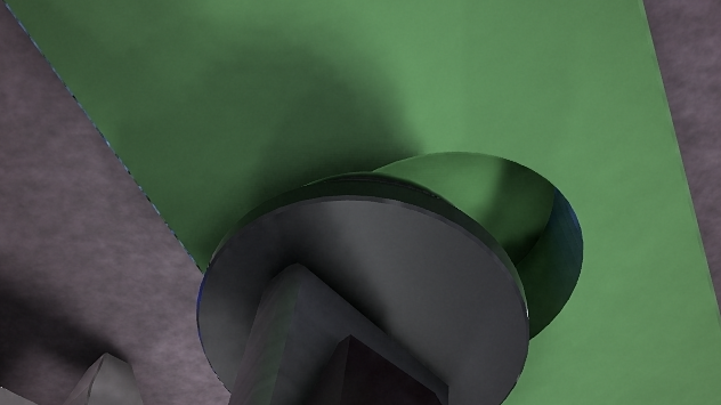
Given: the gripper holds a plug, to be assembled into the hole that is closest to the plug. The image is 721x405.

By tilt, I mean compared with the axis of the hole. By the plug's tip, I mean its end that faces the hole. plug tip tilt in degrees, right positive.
9

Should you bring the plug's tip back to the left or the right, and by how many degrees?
The left, 9°

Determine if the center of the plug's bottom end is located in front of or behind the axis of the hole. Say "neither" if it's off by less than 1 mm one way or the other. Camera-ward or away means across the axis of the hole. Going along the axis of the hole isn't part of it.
In front

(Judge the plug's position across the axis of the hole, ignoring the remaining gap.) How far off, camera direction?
7 mm too close to the camera.

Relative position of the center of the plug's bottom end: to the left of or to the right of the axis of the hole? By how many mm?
Left, 7 mm

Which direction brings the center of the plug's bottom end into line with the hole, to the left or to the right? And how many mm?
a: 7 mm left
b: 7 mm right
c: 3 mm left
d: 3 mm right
b

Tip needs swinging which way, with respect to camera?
Toward the camera.

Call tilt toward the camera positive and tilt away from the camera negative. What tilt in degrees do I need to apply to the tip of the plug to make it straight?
+6°
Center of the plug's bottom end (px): (371, 259)
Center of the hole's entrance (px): (440, 273)
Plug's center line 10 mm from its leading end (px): (362, 324)
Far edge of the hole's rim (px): (455, 370)
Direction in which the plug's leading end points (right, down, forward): [0.09, -0.52, 0.85]
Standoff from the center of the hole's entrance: 4 mm
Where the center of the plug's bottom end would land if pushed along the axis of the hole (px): (368, 233)
